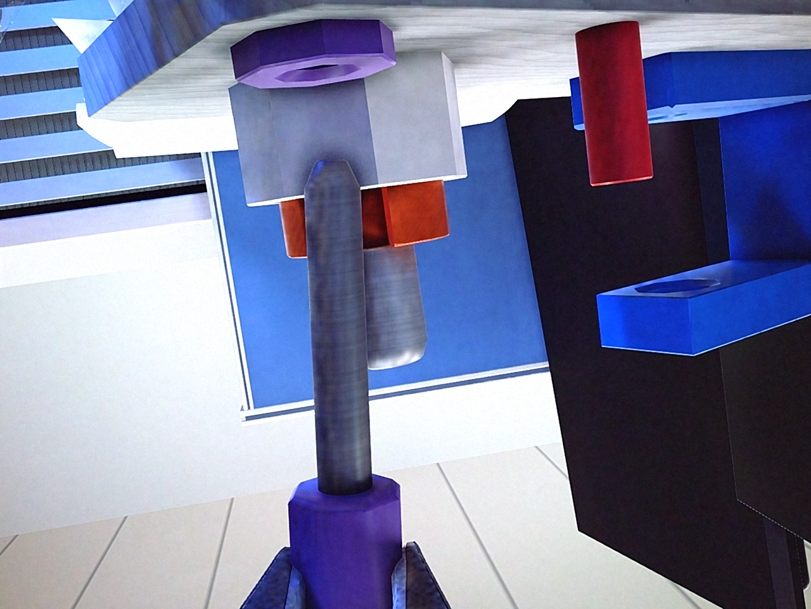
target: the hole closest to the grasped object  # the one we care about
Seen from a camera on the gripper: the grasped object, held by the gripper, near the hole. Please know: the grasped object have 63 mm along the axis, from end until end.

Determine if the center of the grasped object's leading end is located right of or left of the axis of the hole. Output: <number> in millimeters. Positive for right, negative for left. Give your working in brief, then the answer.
Leading end at (331, 160), hole at (317, 73)
Gap along the axis ≈ 10.2 mm
Pushed straight in, it lands at (318, 75)
Its miss has a component of 0.9 px right
Scale that way ≈ 8.3 px/mm
Offset = 0.9 / 8.3 = 0.1 mm
Answer: 0.1

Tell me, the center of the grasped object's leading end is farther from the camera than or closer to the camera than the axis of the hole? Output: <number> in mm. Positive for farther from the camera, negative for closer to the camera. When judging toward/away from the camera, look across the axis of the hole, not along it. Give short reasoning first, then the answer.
Leading end at (331, 160), hole at (317, 73)
Gap along the axis ≈ 10.2 mm
Pushed straight in, it lands at (318, 75)
Its miss has a component of 2.3 px farther from the camera
Scale that way ≈ 1.38 px/mm
Offset = 2.3 / 1.38 = 1.7 mm
Answer: 1.7

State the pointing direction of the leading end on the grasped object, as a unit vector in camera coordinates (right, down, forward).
[-0.04, -1.00, -0.09]

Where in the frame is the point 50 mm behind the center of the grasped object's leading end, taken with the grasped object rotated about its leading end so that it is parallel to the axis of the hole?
(386, 542)
